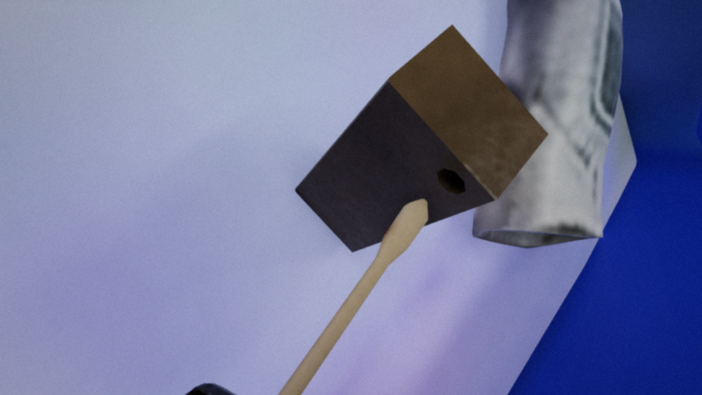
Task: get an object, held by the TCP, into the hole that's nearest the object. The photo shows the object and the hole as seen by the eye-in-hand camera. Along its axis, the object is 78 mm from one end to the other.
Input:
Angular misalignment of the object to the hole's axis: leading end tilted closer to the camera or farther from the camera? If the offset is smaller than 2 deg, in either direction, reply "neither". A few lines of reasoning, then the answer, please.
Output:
If it were straight, the object would be seen about 59° from end-on
It's seen about 49° from end-on
Its back end leans 59 - 49 = 10° closer to the camera, so its leading end points farther from the camera
=> Farther

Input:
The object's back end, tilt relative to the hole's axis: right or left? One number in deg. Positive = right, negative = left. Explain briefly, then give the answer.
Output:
Leading end at (423, 202)
30 mm back along its center line: (332, 333)
If it were straight, that would be at (311, 326)
The difference has a component of 19.7 px right
At about 6.82 px/mm, that's 19.7 / 6.82 = 2.9 mm
Its back end leans asin(2.9 / 30) = 6° that way, so its leading end points left
=> 6

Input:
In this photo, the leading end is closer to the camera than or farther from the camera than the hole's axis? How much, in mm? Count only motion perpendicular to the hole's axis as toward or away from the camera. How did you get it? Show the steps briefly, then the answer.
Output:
Leading end at (423, 202), hole at (451, 181)
Gap along the axis ≈ 3.3 mm
Pushed straight in, it lands at (433, 190)
Its miss has a component of 18.3 px farther from the camera
Scale that way ≈ 3.16 px/mm
Offset = 18.3 / 3.16 = 5.8 mm
=> Farther, 5.8 mm
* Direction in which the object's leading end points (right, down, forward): [0.53, -0.62, 0.58]
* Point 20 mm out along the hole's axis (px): (380, 261)
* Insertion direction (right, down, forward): [0.65, -0.63, 0.42]
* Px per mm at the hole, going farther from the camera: 3.4
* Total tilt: 11 deg
